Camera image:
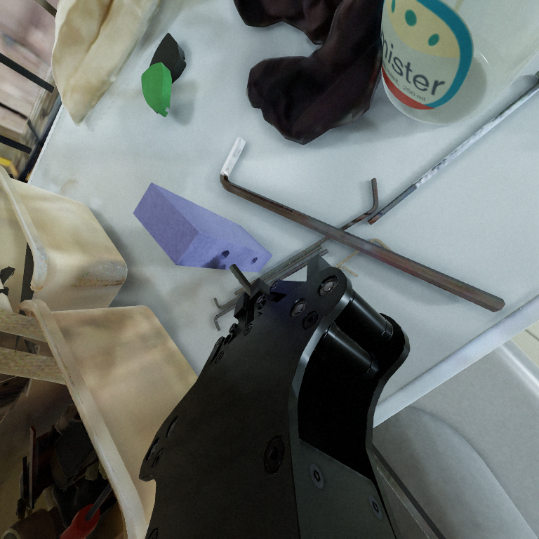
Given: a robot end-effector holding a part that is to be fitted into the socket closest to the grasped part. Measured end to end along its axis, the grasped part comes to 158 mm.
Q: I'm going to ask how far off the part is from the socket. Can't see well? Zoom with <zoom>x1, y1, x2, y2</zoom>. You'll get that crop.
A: <zoom>180, 210, 280, 310</zoom>
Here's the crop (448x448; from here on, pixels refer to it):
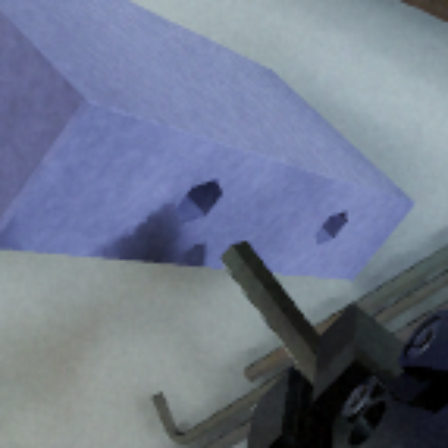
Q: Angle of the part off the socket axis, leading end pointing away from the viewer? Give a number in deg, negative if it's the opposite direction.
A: 5
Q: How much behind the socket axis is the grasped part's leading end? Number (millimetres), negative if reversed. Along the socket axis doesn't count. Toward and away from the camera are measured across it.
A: 6
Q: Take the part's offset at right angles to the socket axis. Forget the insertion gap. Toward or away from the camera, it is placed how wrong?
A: Too far away from the camera
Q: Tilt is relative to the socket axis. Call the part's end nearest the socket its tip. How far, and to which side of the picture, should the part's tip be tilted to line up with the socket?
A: 6° to the left
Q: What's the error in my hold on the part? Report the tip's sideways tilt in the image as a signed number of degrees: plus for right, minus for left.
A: 6°
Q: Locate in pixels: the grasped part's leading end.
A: [234, 252]
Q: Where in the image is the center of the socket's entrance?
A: [199, 201]
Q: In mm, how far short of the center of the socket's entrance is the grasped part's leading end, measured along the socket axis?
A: 6 mm
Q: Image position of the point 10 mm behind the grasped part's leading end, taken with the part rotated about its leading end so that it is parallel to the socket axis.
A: [279, 299]
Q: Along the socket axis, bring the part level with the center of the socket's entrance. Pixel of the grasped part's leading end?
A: [206, 223]
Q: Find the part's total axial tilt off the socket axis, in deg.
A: 7
